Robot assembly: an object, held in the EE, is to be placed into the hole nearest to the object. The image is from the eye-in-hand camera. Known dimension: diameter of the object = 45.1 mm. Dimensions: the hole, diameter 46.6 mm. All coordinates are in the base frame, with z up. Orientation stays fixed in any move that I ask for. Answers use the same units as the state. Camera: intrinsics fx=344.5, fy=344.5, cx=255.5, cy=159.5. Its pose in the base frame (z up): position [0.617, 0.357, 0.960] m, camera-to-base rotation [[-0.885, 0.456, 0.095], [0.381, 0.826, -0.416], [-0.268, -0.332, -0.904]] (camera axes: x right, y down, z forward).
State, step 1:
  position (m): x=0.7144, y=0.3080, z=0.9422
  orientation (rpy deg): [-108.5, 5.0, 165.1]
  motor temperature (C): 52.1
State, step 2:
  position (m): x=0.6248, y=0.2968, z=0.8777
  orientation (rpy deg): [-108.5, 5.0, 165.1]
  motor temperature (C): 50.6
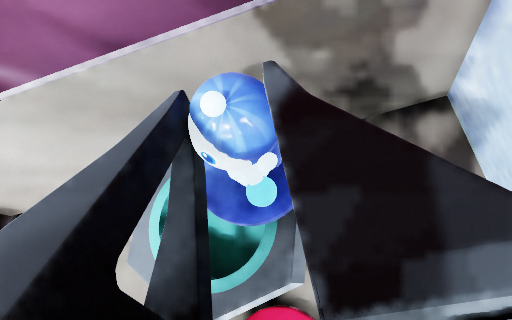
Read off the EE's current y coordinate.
0.2968

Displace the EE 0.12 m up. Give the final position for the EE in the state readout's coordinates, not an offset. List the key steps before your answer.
Now at x=0.6248, y=0.2968, z=0.8777
Move by x=0.0000, y=0.0000, z=0.1200
x: 0.6248 + 0.0000 = 0.6248
y: 0.2968 + 0.0000 = 0.2968
z: 0.8777 + 0.1200 = 0.9977
Answer: x=0.6248, y=0.2968, z=0.9977

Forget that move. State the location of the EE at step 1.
x=0.7144, y=0.3080, z=0.9422

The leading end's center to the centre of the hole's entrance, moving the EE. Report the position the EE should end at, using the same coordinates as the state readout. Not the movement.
x=0.6506, y=0.3045, z=0.8668
